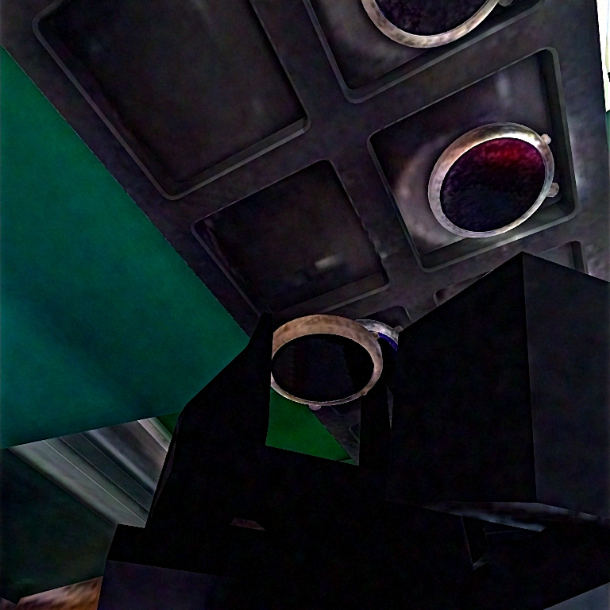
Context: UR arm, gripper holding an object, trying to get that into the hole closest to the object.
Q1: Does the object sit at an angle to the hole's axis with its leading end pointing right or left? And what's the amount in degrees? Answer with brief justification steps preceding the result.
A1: Leading end at (321, 355)
10 mm back along its center line: (322, 374)
If it were straight, that would be at (322, 375)
The difference has a component of 0.3 px left
At about 2.71 px/mm, that's 0.3 / 2.71 = 0.1 mm
Its rear end leans asin(0.1 / 10) = 1° that way, so its leading end points right
Final answer: 1° right
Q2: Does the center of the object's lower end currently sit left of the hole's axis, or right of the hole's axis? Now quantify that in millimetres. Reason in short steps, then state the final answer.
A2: Leading end at (321, 355), hole at (295, 257)
Gap along the axis ≈ 35.0 mm
Pushed straight in, it lands at (320, 296)
Its miss has a component of 24.6 px right
Scale that way ≈ 2.33 px/mm
Offset = 24.6 / 2.33 = 10.6 mm
Final answer: 10.6 mm right
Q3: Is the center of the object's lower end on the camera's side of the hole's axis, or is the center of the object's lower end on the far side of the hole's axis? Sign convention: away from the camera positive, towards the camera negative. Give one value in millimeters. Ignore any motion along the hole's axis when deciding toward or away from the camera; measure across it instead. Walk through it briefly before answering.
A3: Leading end at (321, 355), hole at (295, 257)
Gap along the axis ≈ 35.0 mm
Pushed straight in, it lands at (320, 296)
Its miss has a component of 39.5 px away from the camera
Scale that way ≈ 1.86 px/mm
Offset = 39.5 / 1.86 = 21.2 mm
Final answer: 21.2
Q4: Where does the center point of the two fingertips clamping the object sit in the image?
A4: (320, 335)
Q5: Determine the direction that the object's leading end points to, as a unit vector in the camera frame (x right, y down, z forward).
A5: [0.02, -0.65, 0.76]
